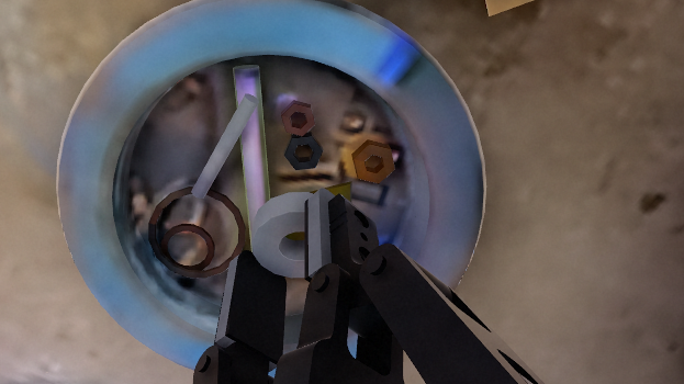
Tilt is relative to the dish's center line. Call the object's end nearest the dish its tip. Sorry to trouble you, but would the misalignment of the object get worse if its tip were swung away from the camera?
No
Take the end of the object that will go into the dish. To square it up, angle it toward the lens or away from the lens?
Away from the lens
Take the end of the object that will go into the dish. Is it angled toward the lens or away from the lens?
Toward the lens
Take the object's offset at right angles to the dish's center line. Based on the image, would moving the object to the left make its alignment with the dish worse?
No
